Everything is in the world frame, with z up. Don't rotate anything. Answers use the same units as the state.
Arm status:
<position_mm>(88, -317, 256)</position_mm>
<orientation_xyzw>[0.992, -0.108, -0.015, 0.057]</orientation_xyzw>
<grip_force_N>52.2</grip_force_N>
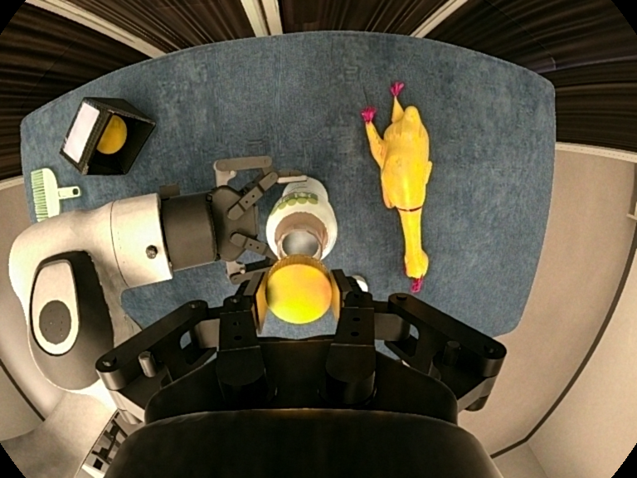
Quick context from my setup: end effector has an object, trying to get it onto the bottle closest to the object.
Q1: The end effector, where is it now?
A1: (88, -317, 256)

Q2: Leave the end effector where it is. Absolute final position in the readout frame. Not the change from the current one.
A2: (88, -317, 256)
